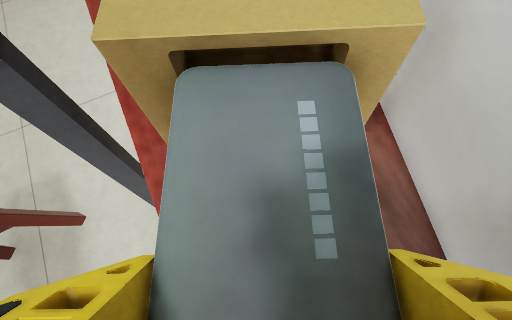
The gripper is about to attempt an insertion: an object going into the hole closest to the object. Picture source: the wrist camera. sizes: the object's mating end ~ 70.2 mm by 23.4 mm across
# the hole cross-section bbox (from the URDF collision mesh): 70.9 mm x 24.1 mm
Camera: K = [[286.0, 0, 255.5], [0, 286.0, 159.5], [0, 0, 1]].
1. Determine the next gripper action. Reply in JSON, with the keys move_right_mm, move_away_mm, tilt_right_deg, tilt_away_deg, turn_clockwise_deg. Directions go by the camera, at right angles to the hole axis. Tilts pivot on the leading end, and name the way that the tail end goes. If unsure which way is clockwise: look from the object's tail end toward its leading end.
{"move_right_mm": -1.9, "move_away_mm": -4.7, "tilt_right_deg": 0, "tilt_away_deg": 0, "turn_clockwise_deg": 0}
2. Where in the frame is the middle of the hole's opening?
(258, 68)
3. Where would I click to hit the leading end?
(263, 80)
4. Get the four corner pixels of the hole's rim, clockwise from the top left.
(165, 51), (351, 42), (337, 83), (182, 89)
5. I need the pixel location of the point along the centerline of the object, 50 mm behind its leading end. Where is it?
(267, 191)
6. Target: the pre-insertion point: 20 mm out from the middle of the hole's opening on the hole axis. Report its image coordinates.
(260, 108)
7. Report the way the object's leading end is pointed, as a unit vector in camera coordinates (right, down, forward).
[-0.02, -0.91, 0.40]
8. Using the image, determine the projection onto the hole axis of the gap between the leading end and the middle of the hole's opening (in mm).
2 mm
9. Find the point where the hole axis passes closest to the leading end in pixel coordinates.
(258, 73)
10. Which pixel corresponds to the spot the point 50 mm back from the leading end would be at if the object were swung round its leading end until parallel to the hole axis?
(268, 191)
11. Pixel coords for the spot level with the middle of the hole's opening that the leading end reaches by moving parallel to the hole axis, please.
(263, 75)
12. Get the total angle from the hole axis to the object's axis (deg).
0.4°
